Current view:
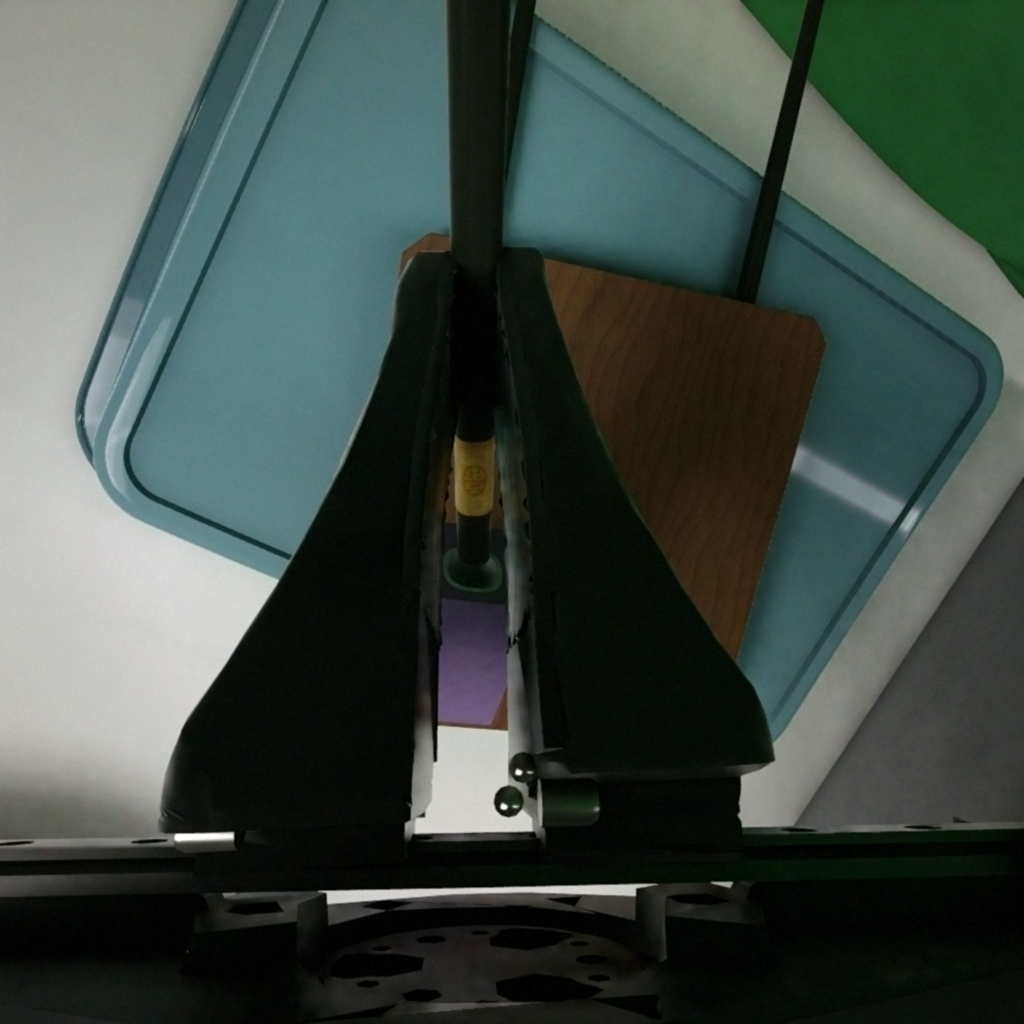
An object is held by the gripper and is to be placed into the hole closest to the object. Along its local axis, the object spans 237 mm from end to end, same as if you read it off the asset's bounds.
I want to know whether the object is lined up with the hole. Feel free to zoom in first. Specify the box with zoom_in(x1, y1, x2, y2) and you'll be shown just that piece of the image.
zoom_in(400, 460, 600, 660)
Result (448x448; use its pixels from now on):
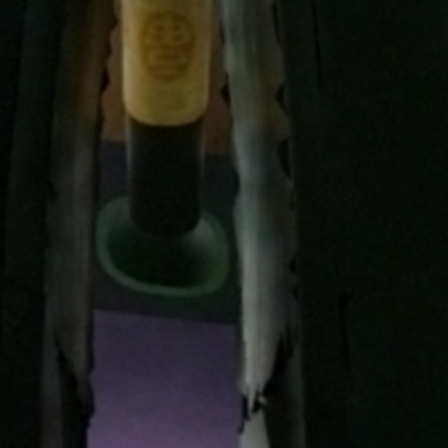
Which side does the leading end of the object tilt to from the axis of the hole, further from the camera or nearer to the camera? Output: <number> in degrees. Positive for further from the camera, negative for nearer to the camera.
13
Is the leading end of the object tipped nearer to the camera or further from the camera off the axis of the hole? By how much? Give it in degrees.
Further, 13°
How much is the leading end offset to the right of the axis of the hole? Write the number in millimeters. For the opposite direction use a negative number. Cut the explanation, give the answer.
-1
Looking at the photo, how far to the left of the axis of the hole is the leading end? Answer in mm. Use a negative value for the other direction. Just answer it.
1
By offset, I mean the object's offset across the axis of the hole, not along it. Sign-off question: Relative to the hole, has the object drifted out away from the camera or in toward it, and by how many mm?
Out away from the camera, 1 mm
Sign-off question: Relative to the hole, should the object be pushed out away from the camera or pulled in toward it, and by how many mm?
In toward the camera, 1 mm
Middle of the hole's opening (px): (162, 244)
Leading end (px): (165, 211)
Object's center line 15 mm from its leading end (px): (165, 110)
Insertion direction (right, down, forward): [-0.24, 0.74, 0.63]
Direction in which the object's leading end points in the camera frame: [-0.05, 0.63, 0.78]
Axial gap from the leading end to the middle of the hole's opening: 3 mm
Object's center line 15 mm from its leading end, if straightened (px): (201, 91)
